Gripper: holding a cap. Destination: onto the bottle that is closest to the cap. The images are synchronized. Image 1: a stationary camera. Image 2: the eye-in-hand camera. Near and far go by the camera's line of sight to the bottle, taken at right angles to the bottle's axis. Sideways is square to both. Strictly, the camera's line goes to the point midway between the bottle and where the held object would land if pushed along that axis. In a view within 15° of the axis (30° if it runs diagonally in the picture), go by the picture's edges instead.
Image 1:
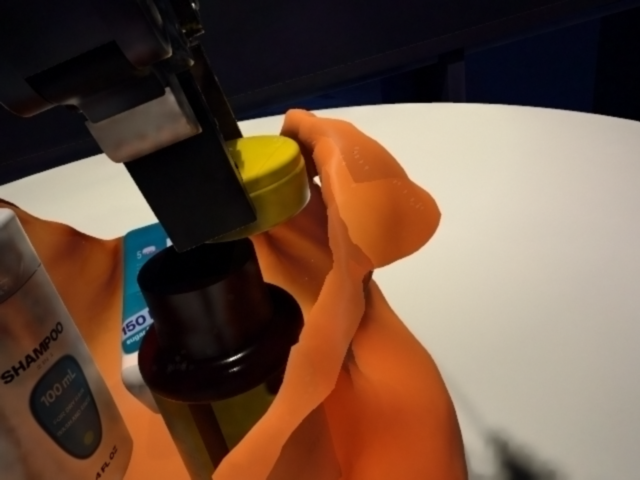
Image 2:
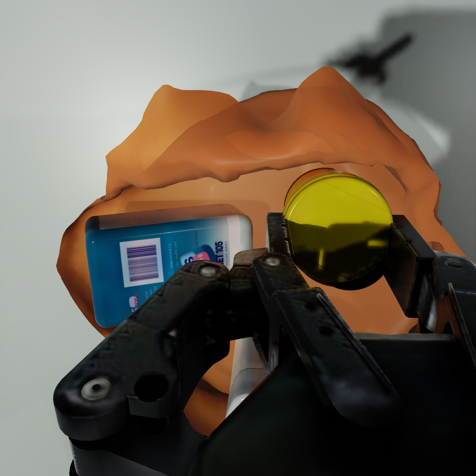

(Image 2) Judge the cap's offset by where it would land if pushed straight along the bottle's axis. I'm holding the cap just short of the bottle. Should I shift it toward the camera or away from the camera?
I should shift it away from the camera.
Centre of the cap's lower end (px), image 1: [242, 207]
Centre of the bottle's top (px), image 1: [196, 260]
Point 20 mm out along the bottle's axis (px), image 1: [173, 194]
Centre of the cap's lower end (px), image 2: [332, 222]
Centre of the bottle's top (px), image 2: [351, 253]
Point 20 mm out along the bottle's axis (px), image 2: [361, 269]
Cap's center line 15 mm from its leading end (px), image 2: [338, 232]
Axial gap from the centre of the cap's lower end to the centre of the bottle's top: 0.81 cm
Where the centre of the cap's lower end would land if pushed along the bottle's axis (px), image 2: [329, 217]
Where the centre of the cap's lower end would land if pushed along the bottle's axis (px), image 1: [249, 232]
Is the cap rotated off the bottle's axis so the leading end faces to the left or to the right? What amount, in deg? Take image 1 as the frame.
Right, 1 degree
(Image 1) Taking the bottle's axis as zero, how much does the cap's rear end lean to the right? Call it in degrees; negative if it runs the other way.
-1
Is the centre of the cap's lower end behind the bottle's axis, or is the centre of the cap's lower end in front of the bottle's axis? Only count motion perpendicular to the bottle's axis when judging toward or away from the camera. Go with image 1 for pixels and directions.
Behind
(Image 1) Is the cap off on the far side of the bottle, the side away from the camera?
Yes
